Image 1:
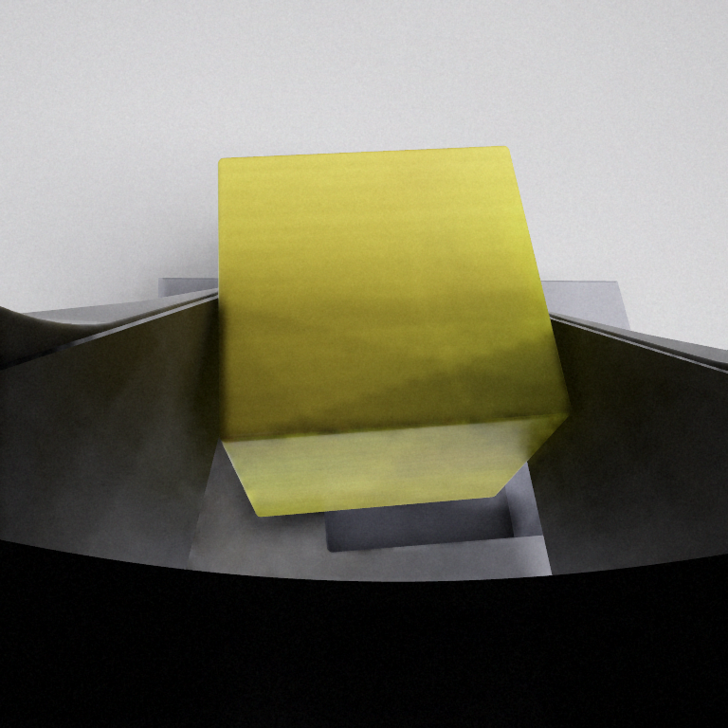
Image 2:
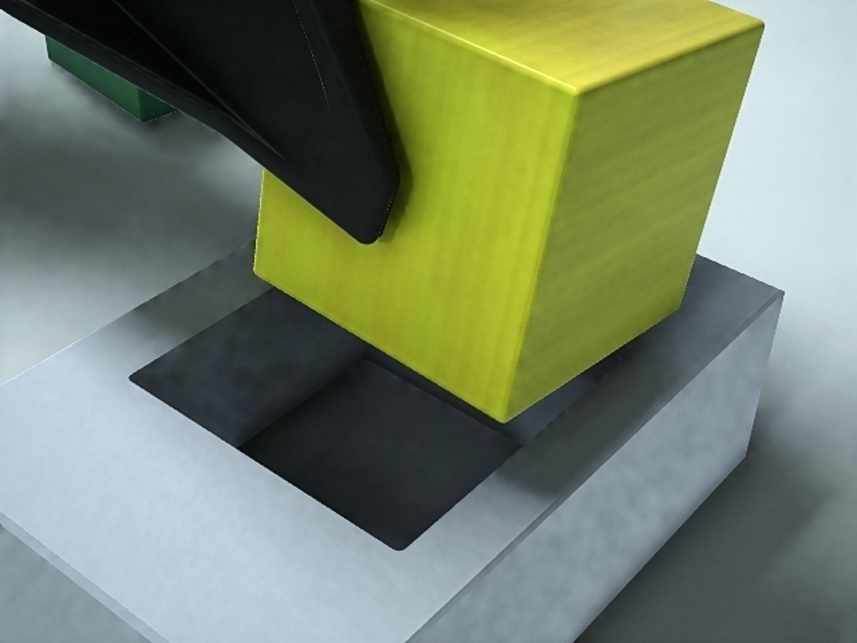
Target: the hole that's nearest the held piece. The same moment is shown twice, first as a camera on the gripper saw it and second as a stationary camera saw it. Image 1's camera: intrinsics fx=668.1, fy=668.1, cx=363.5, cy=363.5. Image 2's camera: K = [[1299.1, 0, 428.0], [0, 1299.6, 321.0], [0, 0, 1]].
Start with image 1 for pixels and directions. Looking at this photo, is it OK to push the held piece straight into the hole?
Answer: No. Swing the held piece's rear end 8 degrees right, pivoting on its lower end. Move the held piece 17.7 mm right and 2.6 mm down in the image. Then slide it straight in.
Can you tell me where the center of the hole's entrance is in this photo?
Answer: x=434, y=421
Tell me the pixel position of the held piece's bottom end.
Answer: x=366, y=395
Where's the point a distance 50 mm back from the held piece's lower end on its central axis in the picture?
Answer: x=381, y=273
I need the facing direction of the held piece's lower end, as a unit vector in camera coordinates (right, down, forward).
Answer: [-0.04, 0.42, 0.91]
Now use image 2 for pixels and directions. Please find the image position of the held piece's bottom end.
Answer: x=471, y=293
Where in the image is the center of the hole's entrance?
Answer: x=379, y=367
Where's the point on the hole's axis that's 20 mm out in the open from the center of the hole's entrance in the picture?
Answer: x=380, y=263
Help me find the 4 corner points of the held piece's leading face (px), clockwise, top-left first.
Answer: x=250, y=274, x=447, y=191, x=680, y=310, x=503, y=428
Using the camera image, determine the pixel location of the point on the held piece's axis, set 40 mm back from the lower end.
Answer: x=518, y=58
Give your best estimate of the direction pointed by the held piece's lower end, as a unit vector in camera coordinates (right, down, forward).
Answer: [-0.15, 0.84, 0.53]
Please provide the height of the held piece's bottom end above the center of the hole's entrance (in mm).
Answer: 7.2 mm
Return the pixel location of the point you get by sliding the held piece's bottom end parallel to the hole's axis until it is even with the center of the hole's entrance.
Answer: x=469, y=328
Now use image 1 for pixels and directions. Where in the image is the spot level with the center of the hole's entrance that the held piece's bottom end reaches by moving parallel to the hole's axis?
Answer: x=360, y=406
